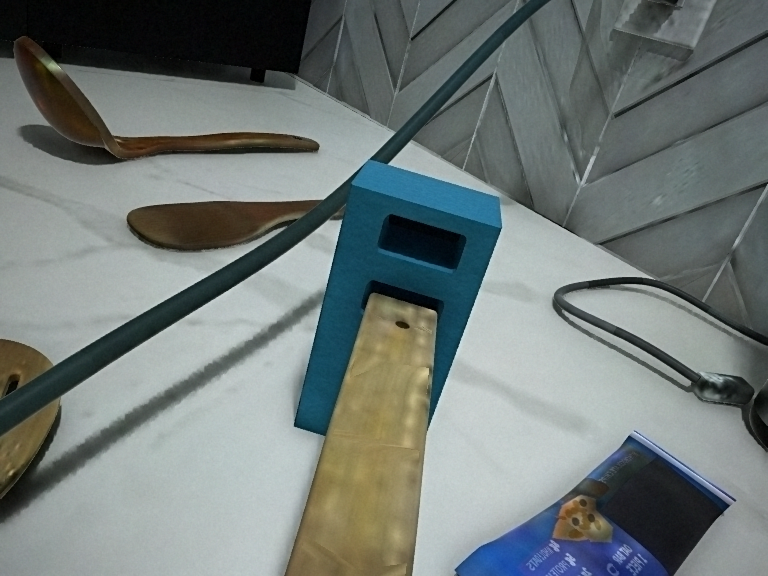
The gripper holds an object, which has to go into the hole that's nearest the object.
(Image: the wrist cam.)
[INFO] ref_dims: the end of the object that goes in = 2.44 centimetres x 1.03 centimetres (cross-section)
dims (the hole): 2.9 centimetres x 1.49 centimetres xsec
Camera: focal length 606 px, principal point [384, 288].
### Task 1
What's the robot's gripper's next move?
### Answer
Shift the object 2 mm away from the camera. Then guide it straight in.
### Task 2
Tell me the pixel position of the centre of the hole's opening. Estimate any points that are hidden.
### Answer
[401, 307]
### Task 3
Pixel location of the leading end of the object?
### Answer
[401, 311]
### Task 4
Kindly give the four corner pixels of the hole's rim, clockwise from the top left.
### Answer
[367, 278], [445, 301], [434, 336], [358, 313]
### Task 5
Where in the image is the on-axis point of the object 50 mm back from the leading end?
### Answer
[383, 390]
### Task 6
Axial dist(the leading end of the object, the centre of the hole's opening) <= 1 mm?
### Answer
No
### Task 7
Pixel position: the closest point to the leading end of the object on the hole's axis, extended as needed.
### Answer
[399, 317]
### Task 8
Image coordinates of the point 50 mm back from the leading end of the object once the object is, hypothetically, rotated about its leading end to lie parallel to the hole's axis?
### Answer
[379, 394]
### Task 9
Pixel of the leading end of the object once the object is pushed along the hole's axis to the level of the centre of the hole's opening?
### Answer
[403, 302]
